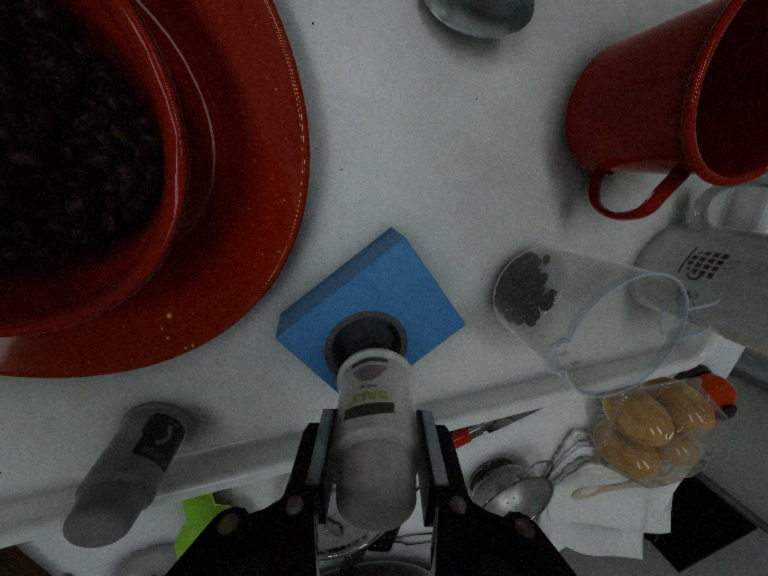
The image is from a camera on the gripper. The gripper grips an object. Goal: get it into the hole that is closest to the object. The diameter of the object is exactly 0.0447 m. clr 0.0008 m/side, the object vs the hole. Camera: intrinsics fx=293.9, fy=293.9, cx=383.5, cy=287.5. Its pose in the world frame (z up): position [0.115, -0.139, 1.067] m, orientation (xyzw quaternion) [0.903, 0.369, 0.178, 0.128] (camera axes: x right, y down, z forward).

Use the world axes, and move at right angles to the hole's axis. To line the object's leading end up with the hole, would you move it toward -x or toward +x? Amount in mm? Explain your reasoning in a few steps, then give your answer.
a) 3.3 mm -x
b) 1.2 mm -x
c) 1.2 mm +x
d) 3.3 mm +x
Move to the right ≈ 0.6 mm, along [0.49, 0.87, 0.00]
Move further from the camera ≈ -4.1 mm, along [0.87, -0.49, 0.00]
x: 0.6 × 0.49 + -4.1 × 0.87 = -3.3 mm
Final answer: a
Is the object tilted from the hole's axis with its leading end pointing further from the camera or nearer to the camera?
further
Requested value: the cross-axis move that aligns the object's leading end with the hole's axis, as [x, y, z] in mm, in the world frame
[-3.3, 2.5, 0.0]
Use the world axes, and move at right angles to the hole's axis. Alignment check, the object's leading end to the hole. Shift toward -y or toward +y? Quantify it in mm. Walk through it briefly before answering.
Move to the right ≈ 0.6 mm, along [0.49, 0.87, 0.00]
Move further from the camera ≈ -4.1 mm, along [0.87, -0.49, 0.00]
y: 0.6 × 0.87 + -4.1 × -0.49 = 2.5 mm
Final answer: +y, 2.5 mm
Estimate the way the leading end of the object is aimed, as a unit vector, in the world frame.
[0.15, 0.14, -0.98]
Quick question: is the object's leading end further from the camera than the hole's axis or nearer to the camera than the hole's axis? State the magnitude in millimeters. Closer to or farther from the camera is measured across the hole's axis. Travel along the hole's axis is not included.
further, 4.1 mm
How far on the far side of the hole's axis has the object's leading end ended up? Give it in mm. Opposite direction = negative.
4.1
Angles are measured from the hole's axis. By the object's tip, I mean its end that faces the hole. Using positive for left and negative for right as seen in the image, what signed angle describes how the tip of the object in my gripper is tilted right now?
-11°
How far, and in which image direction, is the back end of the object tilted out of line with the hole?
11° to the left
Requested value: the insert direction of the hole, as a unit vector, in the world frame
[0.00, 0.00, -1.00]
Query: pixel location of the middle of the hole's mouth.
(367, 348)
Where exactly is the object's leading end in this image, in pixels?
(376, 380)
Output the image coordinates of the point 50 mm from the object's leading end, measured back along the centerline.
(376, 458)
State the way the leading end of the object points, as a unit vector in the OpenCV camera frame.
[-0.03, -0.36, 0.93]
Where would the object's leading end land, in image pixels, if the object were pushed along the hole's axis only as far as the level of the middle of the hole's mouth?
(367, 354)
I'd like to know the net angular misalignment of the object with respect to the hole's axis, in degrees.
12°
